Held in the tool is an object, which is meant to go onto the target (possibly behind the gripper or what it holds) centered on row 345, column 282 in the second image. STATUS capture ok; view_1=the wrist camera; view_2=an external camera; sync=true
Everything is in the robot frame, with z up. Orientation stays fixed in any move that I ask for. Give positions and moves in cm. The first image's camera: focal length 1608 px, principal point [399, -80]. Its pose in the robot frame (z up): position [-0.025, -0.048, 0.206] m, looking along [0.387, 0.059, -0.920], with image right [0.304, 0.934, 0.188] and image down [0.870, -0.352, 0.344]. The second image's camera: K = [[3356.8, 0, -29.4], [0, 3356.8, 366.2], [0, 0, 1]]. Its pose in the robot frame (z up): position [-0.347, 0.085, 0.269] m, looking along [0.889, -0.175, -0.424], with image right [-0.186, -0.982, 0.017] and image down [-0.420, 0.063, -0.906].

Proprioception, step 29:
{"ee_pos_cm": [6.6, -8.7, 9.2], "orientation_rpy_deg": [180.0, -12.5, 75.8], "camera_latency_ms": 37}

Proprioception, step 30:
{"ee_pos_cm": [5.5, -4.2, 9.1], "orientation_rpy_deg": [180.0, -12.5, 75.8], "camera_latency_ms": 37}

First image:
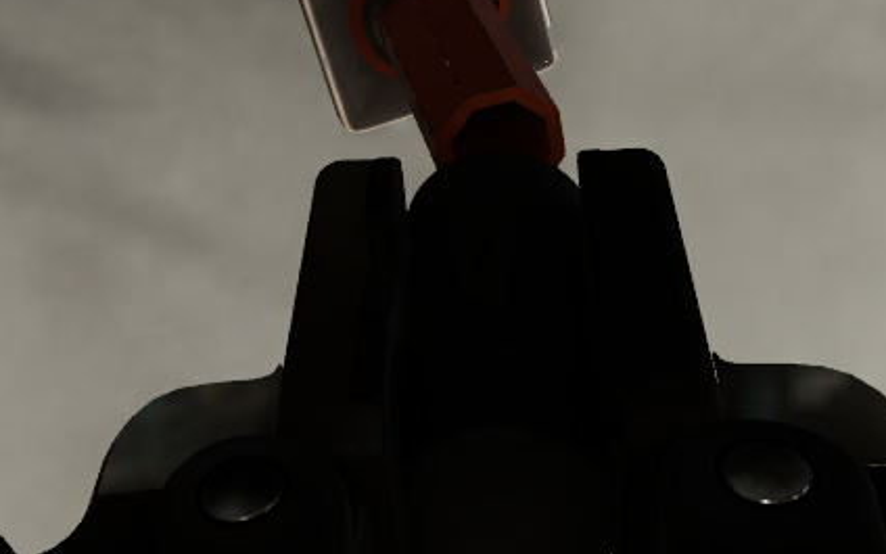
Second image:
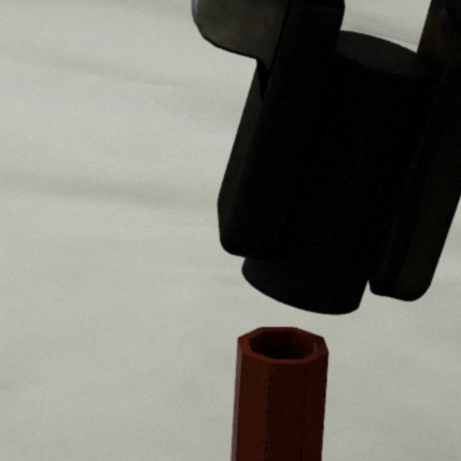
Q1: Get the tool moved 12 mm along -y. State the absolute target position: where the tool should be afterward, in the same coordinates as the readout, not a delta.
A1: [5.5, -5.4, 9.1]
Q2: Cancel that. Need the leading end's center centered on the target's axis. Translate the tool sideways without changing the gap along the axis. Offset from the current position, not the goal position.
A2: [-0.4, 0.3, 0.0]
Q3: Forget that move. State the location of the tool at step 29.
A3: [6.6, -8.7, 9.2]
